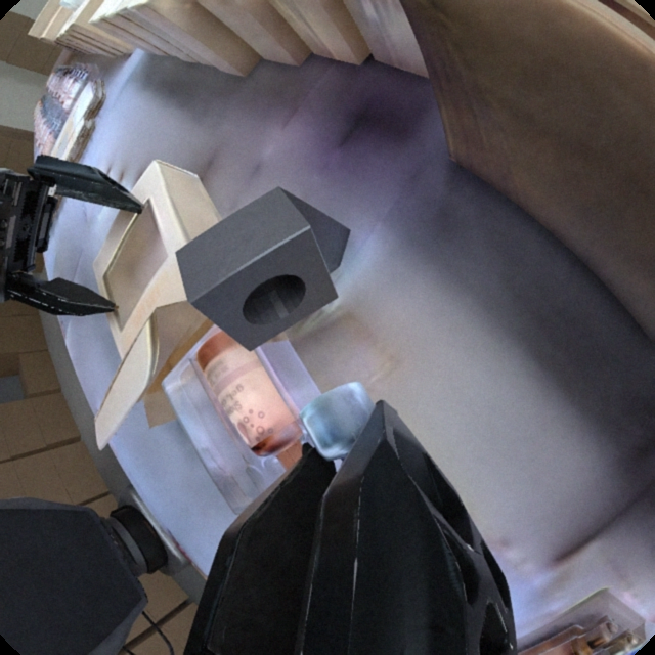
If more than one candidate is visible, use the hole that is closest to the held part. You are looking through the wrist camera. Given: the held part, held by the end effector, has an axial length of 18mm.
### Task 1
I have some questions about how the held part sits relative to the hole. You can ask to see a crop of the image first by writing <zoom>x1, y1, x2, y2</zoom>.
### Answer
<zoom>150, 200, 400, 450</zoom>
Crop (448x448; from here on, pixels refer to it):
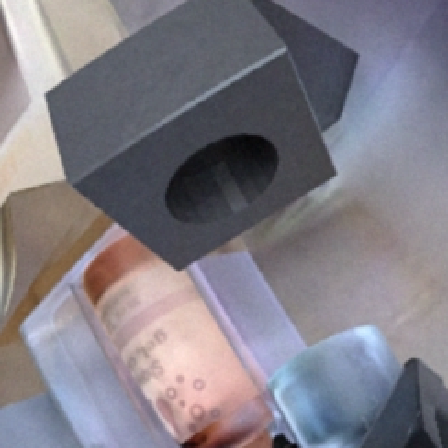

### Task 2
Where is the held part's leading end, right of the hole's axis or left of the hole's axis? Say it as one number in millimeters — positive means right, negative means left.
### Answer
0.2

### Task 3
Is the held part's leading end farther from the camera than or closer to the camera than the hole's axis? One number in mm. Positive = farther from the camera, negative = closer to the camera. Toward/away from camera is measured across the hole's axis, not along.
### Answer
4.7

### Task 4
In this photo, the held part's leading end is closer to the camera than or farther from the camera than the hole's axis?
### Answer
Farther

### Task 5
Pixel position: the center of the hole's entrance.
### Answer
(223, 182)

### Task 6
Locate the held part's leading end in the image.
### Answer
(323, 360)

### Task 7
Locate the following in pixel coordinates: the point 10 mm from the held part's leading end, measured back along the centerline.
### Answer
(358, 423)

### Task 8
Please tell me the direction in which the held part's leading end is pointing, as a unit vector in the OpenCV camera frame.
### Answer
[-0.46, -0.75, 0.48]

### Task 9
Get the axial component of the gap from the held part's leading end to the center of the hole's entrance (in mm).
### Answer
30.5 mm

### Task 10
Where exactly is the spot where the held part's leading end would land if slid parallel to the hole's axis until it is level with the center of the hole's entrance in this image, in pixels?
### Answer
(232, 197)

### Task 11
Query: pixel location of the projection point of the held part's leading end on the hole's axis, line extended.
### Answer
(317, 352)
